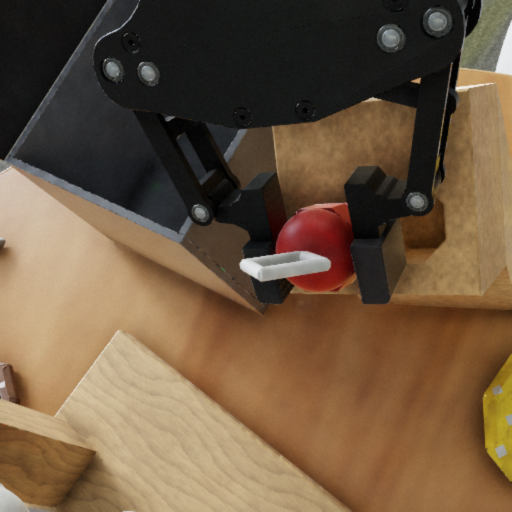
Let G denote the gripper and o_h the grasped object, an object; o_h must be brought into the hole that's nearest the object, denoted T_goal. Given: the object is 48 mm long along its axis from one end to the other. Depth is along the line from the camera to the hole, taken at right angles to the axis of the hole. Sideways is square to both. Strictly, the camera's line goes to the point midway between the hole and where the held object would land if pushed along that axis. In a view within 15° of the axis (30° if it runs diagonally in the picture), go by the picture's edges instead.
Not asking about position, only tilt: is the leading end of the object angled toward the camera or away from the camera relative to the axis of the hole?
away
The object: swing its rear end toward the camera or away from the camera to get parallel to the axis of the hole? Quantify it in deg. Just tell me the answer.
away, 4 degrees
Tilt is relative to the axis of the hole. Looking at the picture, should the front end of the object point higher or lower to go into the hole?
higher
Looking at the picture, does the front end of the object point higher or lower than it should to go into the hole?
lower
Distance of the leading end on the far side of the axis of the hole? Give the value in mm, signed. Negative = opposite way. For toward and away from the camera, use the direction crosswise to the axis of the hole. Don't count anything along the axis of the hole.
+17.1
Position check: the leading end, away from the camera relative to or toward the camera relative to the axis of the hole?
away
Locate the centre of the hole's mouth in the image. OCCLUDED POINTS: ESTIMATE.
[402, 222]
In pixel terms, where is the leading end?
[334, 243]
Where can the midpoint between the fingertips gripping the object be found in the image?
[329, 277]
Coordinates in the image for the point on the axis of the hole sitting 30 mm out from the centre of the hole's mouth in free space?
[365, 246]
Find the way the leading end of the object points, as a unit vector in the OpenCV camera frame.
[0.43, -0.16, 0.89]
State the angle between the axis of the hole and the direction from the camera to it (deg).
21 degrees
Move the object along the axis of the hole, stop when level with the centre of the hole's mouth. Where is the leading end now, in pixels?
[344, 237]
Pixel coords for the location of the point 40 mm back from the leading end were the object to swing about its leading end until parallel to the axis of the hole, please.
[270, 279]
